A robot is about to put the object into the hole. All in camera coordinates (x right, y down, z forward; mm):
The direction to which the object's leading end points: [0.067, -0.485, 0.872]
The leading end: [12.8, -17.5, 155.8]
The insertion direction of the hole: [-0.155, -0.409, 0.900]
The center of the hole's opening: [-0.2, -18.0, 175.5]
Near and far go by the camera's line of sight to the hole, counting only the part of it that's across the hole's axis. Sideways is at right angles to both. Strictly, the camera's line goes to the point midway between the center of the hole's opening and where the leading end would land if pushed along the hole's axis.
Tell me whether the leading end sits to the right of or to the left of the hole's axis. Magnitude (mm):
right, 13 mm
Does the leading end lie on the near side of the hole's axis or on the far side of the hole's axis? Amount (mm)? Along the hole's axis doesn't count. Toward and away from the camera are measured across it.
near side, 2 mm
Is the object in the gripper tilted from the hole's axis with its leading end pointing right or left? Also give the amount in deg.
right, 13°
